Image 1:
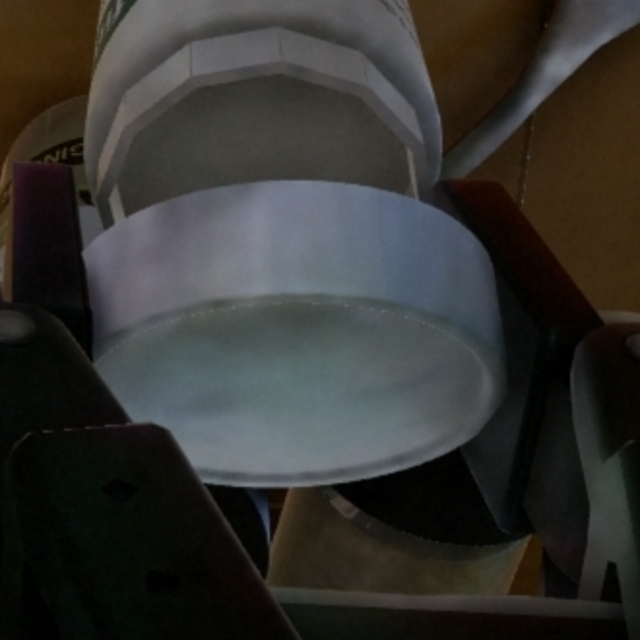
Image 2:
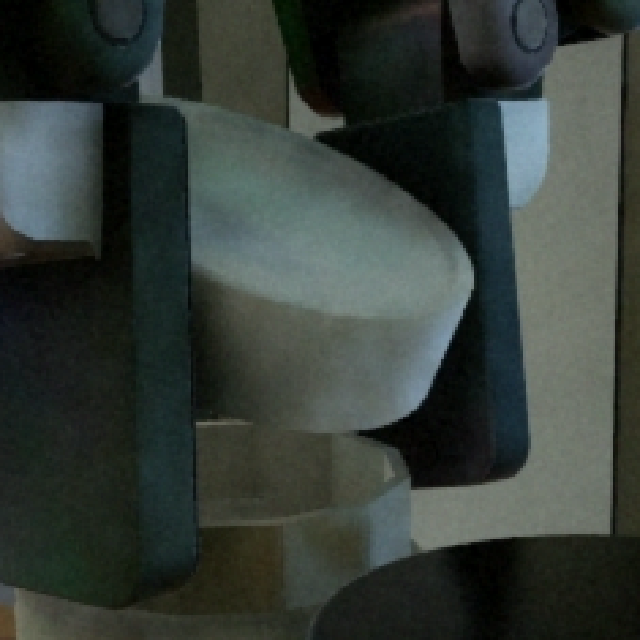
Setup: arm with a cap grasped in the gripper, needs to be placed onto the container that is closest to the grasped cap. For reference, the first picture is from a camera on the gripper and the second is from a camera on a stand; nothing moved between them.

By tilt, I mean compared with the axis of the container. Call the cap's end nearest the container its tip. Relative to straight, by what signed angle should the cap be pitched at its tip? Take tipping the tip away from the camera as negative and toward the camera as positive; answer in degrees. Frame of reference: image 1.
-24.9°
